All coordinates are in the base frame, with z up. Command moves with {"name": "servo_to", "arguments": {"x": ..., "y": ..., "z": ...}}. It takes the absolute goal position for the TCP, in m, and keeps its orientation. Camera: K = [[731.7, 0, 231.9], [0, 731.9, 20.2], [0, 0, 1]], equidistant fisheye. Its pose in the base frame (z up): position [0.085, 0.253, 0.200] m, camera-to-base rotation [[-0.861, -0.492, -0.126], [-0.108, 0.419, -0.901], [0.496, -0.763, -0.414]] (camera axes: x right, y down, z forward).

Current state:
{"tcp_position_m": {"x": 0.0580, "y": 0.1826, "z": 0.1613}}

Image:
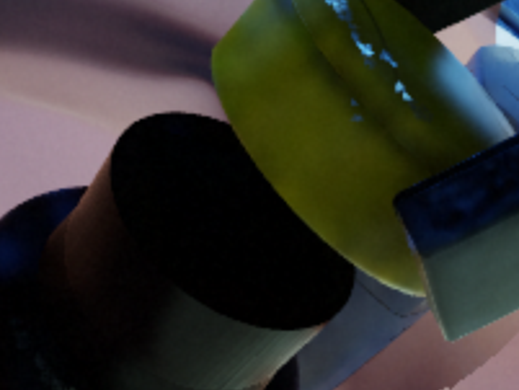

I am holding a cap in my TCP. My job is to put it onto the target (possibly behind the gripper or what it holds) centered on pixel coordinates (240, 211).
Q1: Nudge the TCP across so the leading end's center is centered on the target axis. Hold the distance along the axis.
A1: {"name": "servo_to", "arguments": {"x": 0.0665, "y": 0.1904, "z": 0.1613}}
